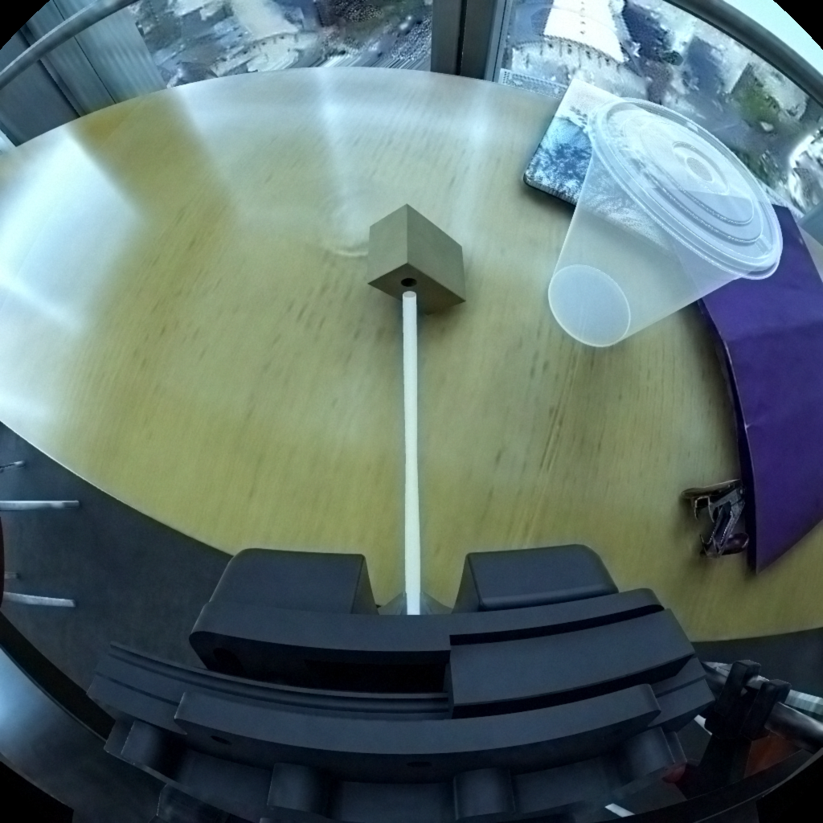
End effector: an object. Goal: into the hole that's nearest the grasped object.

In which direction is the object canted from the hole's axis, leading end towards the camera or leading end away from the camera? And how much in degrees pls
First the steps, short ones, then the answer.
If it were straight, the object would be seen about 60° from end-on
It's seen about 59° from end-on
Its tail end leans 60 - 59 = 1° towards the camera, so its leading end points away from the camera
Answer: away, 1 degree
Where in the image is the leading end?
[409, 294]
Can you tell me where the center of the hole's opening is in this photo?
[408, 282]
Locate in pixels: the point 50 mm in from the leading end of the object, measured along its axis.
[410, 391]
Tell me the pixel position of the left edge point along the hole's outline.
[400, 282]
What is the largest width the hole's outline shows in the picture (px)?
17 px
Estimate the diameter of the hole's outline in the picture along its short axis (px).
9 px
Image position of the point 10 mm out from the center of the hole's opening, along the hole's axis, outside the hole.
[409, 299]
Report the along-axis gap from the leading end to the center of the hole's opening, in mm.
5.0 mm
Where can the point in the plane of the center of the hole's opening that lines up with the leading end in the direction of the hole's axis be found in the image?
[409, 285]
